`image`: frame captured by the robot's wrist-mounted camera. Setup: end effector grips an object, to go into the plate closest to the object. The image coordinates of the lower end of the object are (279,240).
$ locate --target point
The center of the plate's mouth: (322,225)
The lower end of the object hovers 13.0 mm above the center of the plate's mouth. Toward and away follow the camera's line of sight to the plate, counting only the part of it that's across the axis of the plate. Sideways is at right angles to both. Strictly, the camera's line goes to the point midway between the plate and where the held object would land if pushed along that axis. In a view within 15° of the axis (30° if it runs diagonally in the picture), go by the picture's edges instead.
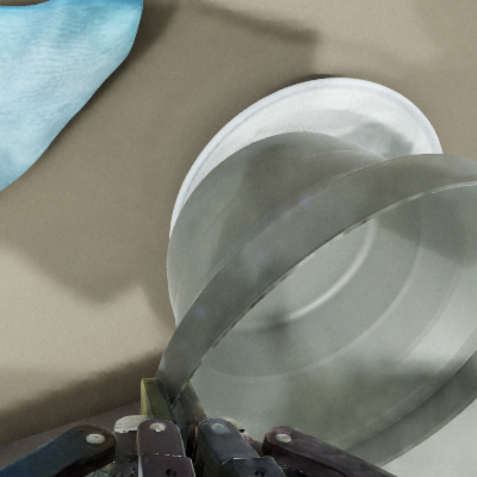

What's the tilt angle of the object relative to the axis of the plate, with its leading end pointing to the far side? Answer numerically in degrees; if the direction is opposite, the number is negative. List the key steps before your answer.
If it were straight, the object would be seen about 48° from end-on
It's seen about 46° from end-on
Its rear end leans 48 - 46 = 2° to the near side, so its leading end points to the far side
So: 2
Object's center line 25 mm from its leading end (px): (299,266)
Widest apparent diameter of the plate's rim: 284 px
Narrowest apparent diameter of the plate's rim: 210 px
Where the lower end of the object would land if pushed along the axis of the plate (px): (271,227)
